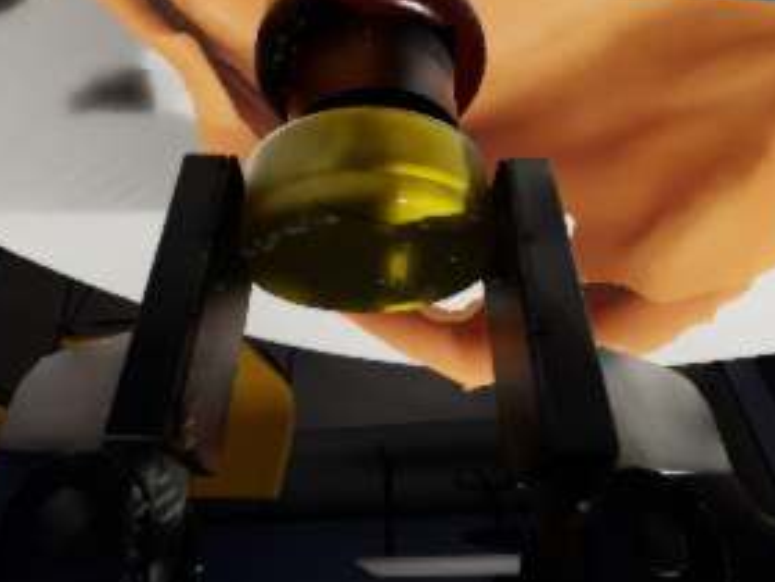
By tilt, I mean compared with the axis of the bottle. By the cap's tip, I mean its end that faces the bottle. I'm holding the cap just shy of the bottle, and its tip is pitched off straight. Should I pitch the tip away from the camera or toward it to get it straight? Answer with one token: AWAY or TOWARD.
AWAY
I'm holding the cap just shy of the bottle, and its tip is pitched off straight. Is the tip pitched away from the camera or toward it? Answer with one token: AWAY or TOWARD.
TOWARD
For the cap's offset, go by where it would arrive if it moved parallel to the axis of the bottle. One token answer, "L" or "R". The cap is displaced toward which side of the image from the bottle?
L
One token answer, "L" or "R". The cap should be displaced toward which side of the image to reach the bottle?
R
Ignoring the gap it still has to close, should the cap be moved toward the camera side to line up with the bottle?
No
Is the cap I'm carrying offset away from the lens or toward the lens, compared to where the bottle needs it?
It's offset toward the lens.
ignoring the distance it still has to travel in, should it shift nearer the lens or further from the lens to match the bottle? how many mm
further from the lens, 2.7 mm
